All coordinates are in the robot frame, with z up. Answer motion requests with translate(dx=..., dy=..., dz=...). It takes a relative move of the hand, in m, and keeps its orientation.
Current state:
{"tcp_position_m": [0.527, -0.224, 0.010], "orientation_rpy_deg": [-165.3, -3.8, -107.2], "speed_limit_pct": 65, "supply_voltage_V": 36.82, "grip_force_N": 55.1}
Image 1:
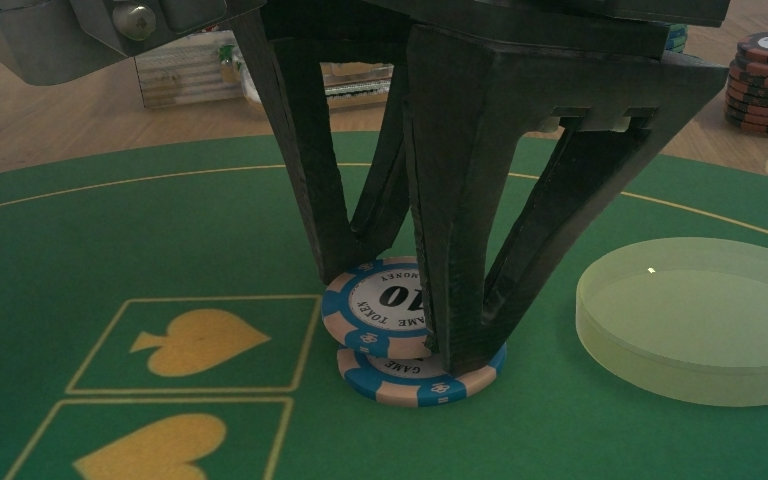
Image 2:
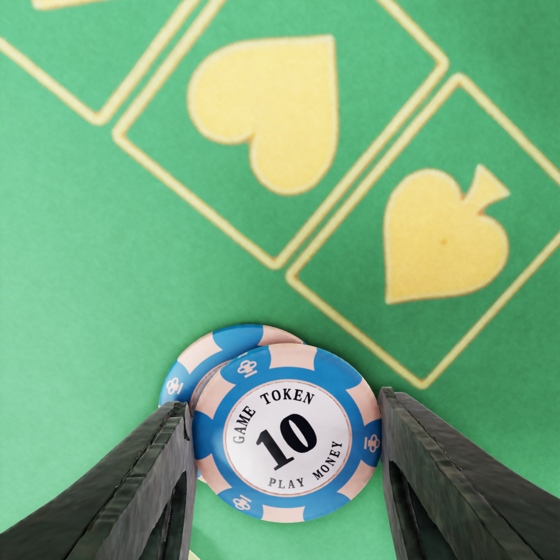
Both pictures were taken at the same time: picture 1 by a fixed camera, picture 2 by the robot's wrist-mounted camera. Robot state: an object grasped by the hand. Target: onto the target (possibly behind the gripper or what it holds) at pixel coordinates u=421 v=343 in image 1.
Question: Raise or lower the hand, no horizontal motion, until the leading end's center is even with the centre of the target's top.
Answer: translate(dx=0.000, dy=0.000, dz=-0.005)
